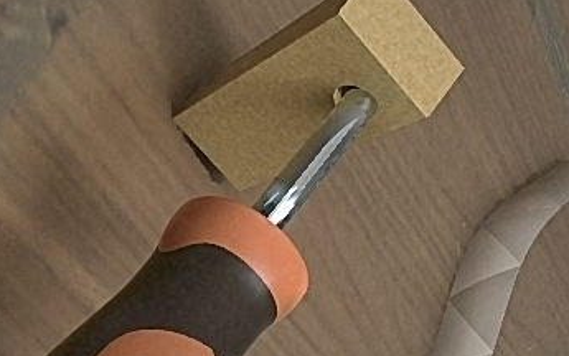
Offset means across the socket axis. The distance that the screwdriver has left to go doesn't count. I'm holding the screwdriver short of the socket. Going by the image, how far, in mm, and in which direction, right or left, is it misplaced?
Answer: 1.7 mm, right
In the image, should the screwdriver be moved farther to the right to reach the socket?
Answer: No
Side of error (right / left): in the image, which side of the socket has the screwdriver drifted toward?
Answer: Right
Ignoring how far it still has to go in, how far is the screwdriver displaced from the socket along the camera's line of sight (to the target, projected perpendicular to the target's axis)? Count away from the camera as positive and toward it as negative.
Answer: -3.6 mm
